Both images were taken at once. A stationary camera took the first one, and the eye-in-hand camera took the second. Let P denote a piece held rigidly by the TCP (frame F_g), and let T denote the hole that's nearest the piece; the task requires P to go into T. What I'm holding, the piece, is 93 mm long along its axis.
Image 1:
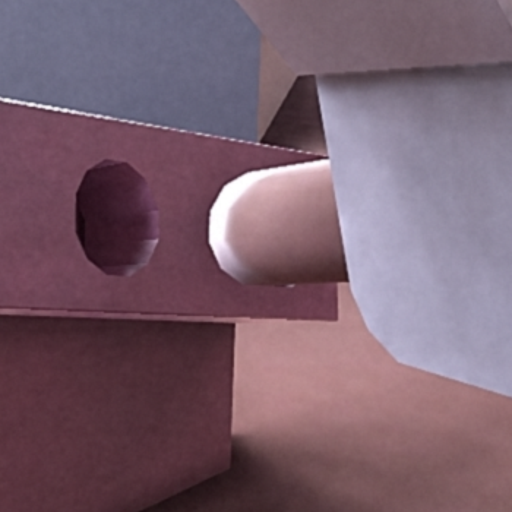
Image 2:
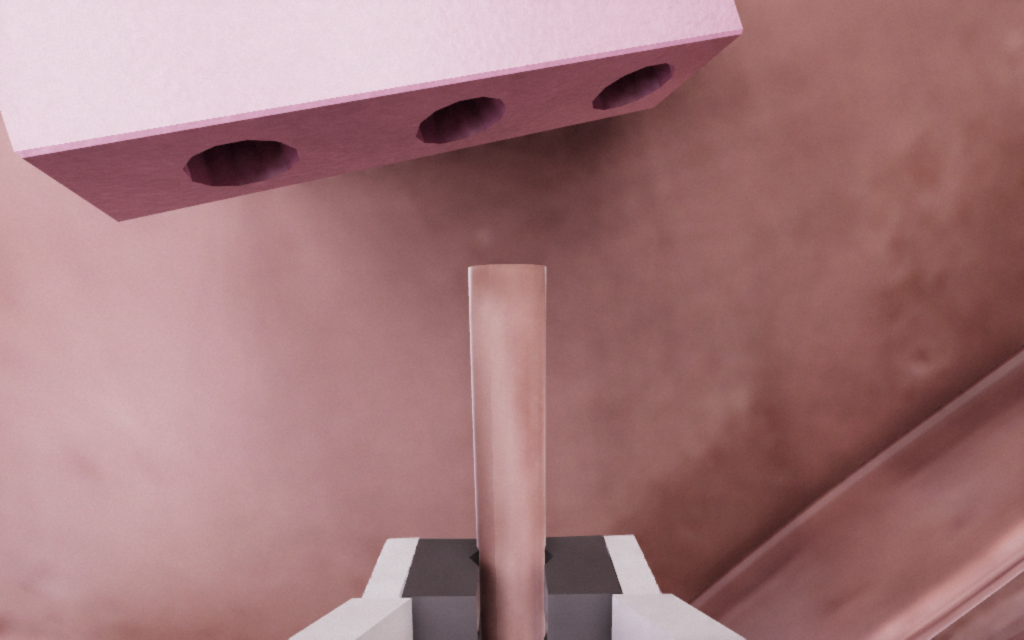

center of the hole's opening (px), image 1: (117, 217)
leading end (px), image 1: (257, 229)
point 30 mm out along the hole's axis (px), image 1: (314, 189)
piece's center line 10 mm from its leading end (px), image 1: (313, 229)
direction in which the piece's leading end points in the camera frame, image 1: [-0.30, 0.03, 0.95]
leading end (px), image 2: (507, 267)
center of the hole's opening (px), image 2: (461, 121)
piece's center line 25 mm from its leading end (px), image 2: (509, 432)
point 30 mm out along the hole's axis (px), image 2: (525, 319)
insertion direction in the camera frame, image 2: [-0.31, -0.95, -0.01]
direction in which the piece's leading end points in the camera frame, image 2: [-0.01, -1.00, -0.02]
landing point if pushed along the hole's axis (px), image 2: (462, 129)
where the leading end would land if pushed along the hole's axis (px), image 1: (123, 243)
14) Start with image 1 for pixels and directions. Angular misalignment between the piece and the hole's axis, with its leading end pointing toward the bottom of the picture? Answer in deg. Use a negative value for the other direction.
-3
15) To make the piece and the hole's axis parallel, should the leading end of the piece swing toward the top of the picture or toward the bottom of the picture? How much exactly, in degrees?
3 deg down
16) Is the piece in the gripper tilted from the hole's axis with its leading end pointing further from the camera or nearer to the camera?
further
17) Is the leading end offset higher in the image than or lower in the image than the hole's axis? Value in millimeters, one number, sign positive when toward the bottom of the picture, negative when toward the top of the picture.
3.3
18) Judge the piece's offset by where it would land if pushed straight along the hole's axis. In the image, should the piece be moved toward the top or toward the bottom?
Top
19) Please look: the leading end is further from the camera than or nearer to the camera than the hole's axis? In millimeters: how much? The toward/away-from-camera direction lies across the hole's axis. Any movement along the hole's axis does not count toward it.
0.4 mm further
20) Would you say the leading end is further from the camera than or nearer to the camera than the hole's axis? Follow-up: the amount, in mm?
0.4 mm further
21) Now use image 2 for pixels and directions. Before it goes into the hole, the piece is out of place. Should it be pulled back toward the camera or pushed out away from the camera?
Pulled back
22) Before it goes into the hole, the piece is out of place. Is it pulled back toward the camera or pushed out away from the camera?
Pushed out
